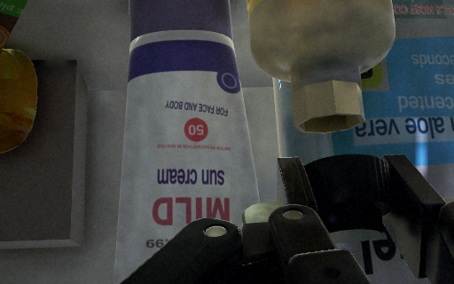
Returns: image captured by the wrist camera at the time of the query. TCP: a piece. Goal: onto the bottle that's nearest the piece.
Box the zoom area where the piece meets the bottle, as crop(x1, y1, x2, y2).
crop(234, 50, 454, 270)
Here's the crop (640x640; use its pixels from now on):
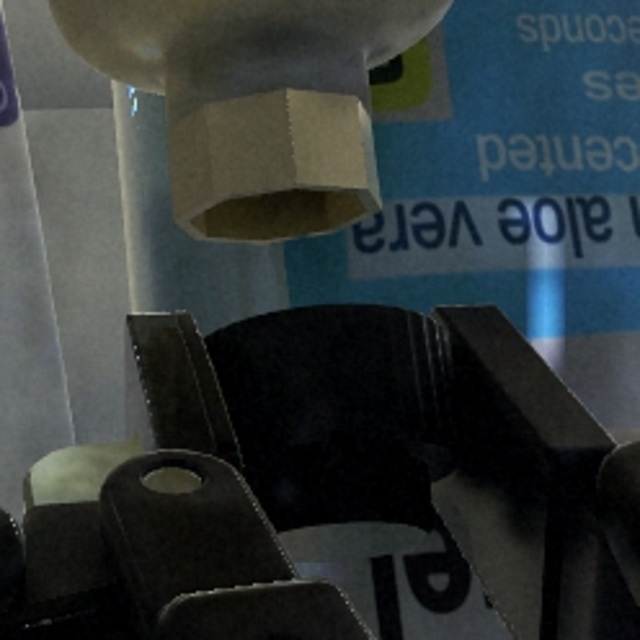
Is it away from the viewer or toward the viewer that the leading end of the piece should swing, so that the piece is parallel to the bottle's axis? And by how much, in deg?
8° toward
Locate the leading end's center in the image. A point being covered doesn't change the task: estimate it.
[313, 350]
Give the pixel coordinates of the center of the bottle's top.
[278, 216]
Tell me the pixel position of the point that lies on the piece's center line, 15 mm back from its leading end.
[331, 489]
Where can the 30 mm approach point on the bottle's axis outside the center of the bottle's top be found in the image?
[308, 497]
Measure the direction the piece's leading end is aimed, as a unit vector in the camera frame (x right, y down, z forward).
[-0.04, -0.92, 0.40]
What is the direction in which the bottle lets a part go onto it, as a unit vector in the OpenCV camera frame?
[-0.05, -0.96, 0.26]
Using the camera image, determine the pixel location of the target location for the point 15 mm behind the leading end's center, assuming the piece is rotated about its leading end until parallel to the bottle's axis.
[329, 492]
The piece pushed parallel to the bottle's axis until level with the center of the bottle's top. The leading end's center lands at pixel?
[299, 217]
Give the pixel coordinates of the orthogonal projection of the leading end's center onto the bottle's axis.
[292, 349]
